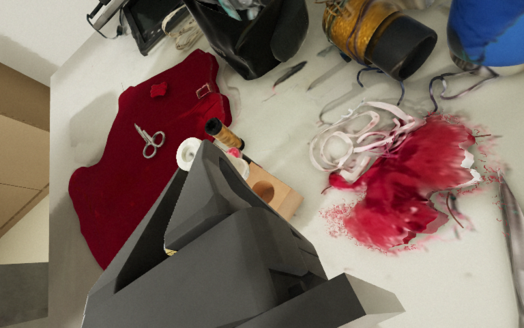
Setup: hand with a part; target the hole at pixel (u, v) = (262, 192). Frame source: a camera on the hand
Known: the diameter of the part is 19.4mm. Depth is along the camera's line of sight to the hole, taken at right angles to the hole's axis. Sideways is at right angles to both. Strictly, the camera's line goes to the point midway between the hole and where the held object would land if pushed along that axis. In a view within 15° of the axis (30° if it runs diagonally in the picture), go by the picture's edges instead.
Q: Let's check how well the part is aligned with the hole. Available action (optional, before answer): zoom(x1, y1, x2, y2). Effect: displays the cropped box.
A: zoom(190, 120, 320, 250)
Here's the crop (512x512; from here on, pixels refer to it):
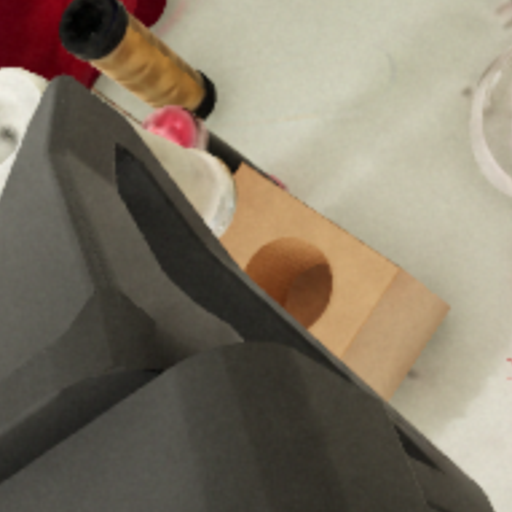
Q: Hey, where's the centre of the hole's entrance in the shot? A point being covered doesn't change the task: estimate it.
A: (285, 285)
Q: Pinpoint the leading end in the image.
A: (196, 201)
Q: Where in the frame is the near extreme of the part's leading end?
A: (233, 220)
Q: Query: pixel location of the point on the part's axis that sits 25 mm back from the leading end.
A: (124, 176)
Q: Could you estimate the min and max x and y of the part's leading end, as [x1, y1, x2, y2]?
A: [156, 154, 239, 249]
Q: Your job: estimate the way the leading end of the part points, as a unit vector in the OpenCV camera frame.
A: [0.42, 0.21, 0.88]
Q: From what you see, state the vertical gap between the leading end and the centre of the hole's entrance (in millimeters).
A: 31.5
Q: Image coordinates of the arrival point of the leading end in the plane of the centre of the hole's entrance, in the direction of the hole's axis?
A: (263, 240)
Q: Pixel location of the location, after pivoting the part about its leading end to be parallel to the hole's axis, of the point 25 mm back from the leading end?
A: (127, 159)
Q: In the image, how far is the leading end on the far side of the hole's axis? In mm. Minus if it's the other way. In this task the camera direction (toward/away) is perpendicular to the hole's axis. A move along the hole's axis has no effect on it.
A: +10.8
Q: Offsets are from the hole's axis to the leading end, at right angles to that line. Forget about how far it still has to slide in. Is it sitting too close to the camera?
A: No
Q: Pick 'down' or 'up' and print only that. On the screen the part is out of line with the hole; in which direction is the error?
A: up
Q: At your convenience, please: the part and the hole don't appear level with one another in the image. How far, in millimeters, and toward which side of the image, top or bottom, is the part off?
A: Toward the top, 6.5 mm
